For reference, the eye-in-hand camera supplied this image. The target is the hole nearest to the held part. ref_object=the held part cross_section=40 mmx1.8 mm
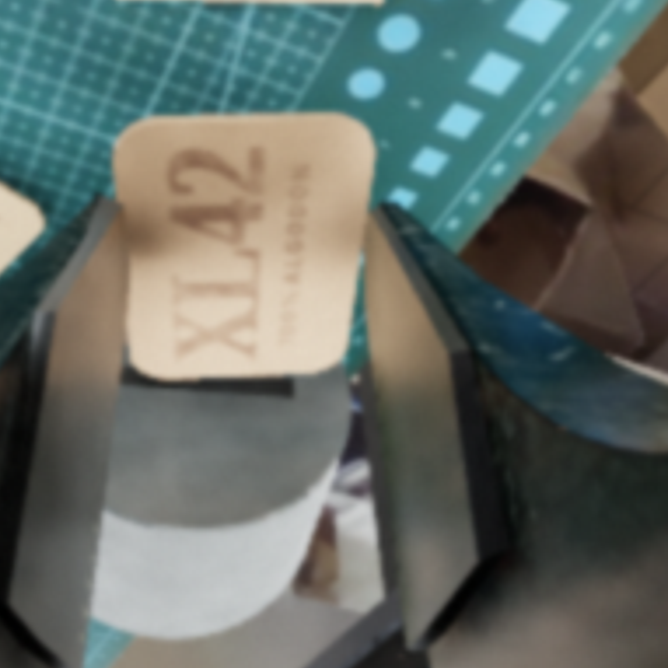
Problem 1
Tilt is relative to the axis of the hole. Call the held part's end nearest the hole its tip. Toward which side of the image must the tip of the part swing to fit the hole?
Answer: Left

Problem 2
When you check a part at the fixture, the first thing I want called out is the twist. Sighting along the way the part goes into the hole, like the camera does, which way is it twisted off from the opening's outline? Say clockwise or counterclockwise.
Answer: counterclockwise

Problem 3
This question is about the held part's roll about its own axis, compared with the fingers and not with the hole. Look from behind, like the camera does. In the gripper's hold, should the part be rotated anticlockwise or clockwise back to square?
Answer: It should be rotated clockwise by 3.7 degrees.

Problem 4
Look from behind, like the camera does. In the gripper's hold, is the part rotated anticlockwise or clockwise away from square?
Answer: It's rotated anticlockwise by 3.7 degrees.

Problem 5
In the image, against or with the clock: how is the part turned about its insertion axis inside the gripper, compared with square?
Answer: against the clock

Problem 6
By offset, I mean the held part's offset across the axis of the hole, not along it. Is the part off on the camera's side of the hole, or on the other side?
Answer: the camera's side

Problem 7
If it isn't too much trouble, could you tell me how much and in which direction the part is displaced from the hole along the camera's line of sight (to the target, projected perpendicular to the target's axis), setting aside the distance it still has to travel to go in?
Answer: 9.3 mm toward the camera

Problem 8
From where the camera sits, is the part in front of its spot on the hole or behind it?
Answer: in front

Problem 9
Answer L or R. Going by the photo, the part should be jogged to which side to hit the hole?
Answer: L

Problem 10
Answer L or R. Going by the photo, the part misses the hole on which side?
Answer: R
